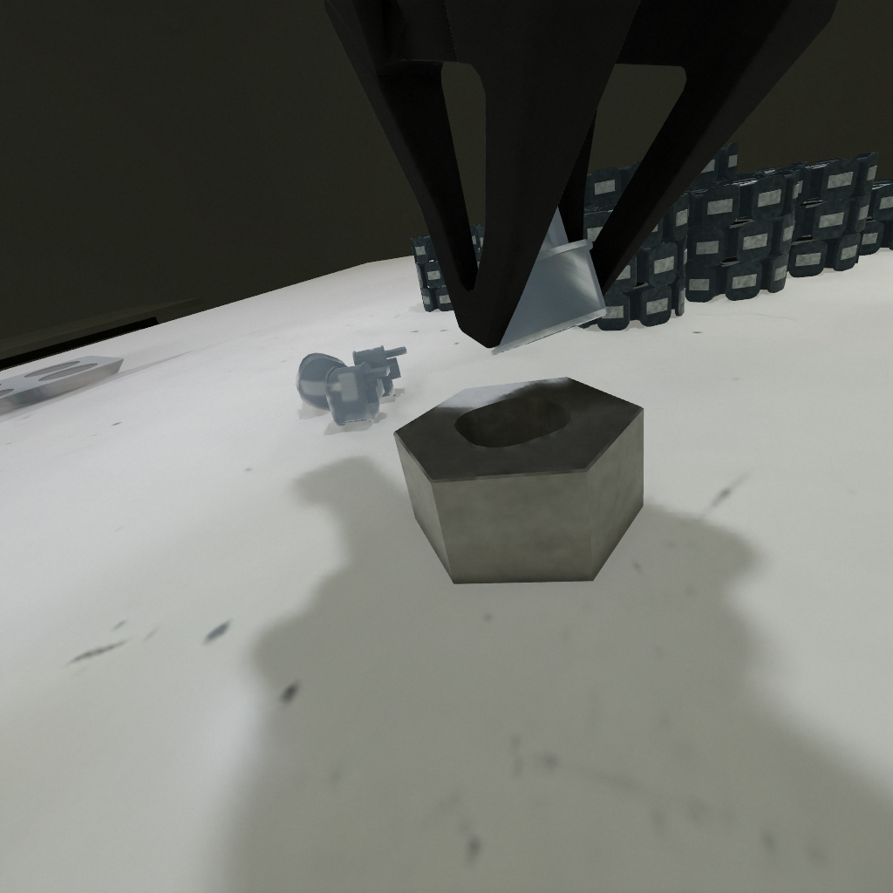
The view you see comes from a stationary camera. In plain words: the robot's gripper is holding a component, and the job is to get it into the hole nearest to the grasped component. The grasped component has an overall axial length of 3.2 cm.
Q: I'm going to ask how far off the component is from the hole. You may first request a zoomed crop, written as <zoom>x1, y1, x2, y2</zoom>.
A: <zoom>320, 130, 760, 570</zoom>
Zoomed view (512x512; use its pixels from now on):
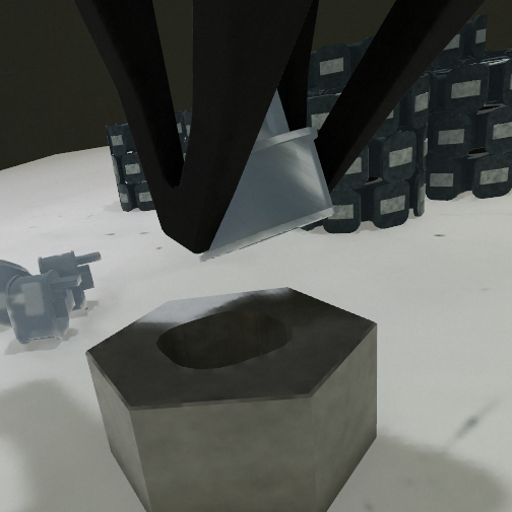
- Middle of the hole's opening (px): (222, 336)
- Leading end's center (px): (267, 239)
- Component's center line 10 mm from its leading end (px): (254, 198)
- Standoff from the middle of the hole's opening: 2.5 cm
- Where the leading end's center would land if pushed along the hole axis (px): (275, 333)
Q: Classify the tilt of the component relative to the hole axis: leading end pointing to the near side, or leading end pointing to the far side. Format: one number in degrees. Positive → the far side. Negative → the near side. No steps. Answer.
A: -16
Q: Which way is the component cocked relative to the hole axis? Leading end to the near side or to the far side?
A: Near side
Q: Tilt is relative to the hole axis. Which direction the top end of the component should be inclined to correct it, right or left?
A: It should be inclined to the right.
